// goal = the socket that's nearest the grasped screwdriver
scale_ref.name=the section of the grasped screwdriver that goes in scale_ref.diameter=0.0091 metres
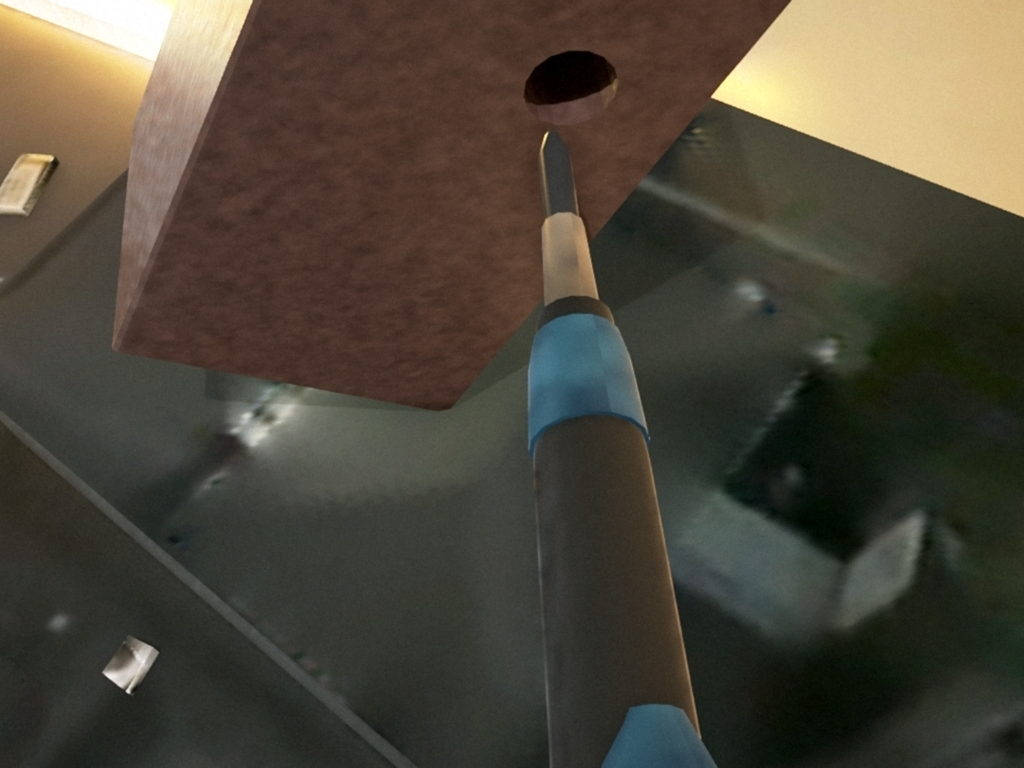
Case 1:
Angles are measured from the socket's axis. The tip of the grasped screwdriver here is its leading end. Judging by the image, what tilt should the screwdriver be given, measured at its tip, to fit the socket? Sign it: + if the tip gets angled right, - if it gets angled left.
-3.3°
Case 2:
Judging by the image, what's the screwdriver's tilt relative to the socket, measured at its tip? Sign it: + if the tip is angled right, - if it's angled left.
3.3°
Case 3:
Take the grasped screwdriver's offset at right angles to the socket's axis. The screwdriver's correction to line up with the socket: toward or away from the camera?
Toward
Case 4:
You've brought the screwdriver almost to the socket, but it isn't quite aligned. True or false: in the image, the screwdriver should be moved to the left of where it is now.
False
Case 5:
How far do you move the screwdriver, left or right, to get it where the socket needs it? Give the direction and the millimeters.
3.5 mm right
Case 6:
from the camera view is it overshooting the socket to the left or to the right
to the left
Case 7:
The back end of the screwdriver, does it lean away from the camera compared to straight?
No
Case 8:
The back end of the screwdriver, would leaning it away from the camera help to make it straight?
Yes
